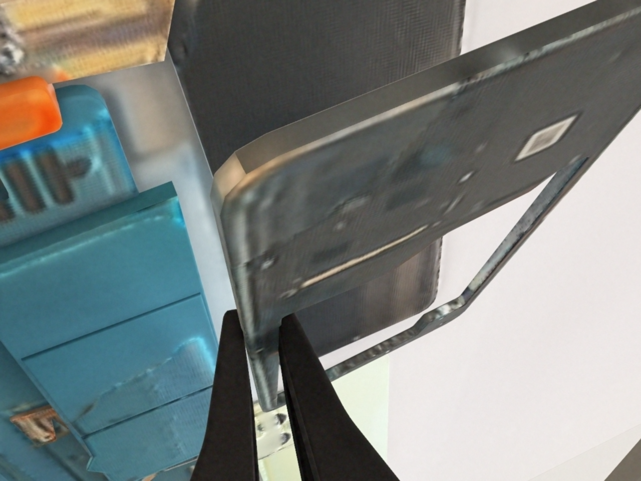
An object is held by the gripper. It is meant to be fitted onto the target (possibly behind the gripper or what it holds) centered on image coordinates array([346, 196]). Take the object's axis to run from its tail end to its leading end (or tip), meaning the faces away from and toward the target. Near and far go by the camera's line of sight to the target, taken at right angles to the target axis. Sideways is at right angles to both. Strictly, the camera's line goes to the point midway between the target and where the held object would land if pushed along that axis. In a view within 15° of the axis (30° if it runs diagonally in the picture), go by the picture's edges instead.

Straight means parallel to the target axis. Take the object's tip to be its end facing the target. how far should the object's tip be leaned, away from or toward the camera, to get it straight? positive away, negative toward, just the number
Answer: +18°
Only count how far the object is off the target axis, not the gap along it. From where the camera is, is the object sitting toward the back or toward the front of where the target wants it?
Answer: front
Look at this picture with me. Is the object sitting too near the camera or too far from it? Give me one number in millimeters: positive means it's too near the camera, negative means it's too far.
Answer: +2.9 mm
